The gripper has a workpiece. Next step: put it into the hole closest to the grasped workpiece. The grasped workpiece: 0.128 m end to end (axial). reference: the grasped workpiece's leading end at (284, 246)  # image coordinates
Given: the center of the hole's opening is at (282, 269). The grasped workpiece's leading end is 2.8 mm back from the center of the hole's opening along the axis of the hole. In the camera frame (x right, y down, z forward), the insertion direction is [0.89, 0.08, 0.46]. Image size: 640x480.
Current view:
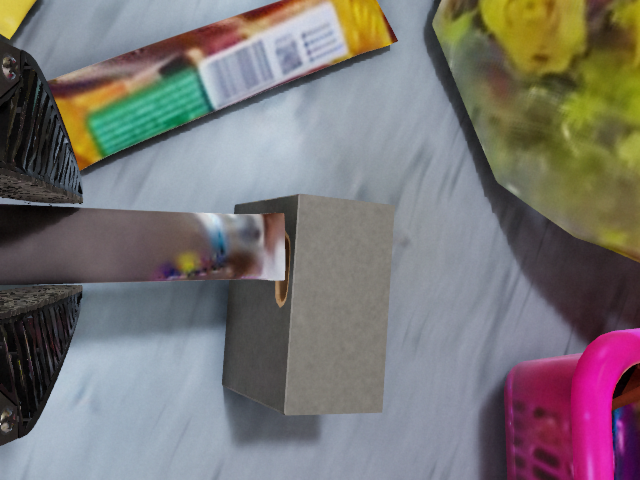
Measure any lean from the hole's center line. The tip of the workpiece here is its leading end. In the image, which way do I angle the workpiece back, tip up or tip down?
Tip down
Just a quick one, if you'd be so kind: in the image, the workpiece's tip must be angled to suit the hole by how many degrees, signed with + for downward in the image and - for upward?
+4°
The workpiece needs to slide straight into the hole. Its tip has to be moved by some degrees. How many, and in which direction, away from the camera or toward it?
12 degrees, toward the camera.
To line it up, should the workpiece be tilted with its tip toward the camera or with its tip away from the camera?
Tilt it 12° with its tip toward the camera.
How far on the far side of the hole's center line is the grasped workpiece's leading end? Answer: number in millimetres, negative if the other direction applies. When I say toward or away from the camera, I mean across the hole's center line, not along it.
-6.5
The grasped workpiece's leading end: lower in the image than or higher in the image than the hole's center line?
Higher
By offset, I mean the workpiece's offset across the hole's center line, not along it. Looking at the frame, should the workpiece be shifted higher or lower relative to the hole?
Lower
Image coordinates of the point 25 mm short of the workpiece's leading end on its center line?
(219, 246)
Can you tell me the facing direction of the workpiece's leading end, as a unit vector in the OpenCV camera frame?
[0.77, 0.01, 0.64]
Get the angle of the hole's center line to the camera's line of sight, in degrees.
66
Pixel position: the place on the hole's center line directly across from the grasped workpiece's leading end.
(275, 268)
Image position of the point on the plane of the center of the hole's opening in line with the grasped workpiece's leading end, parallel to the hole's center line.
(292, 247)
